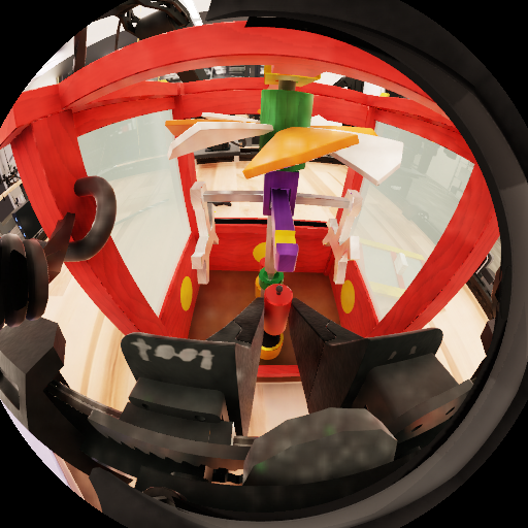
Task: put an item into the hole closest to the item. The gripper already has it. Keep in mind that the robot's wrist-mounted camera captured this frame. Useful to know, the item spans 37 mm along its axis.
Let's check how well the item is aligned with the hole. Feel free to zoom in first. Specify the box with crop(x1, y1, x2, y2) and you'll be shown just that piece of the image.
crop(200, 240, 310, 350)
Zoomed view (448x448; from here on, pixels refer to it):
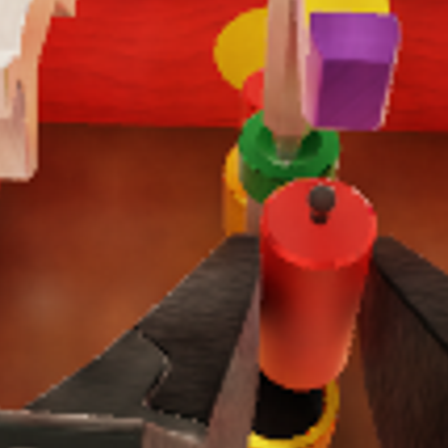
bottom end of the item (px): (301, 350)
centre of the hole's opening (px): (278, 396)
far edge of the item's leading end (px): (306, 311)
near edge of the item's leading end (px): (295, 391)
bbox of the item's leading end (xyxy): [254, 311, 346, 392]
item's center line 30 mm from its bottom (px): (318, 228)
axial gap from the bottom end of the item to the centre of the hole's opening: 12.9 mm
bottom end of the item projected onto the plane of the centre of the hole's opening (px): (294, 387)
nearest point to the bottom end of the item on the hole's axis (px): (283, 360)
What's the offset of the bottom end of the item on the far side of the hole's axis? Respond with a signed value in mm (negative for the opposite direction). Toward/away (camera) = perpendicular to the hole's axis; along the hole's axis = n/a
2.1
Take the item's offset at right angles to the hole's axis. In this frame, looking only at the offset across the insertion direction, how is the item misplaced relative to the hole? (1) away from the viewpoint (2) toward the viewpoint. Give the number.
1
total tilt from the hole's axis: 2°
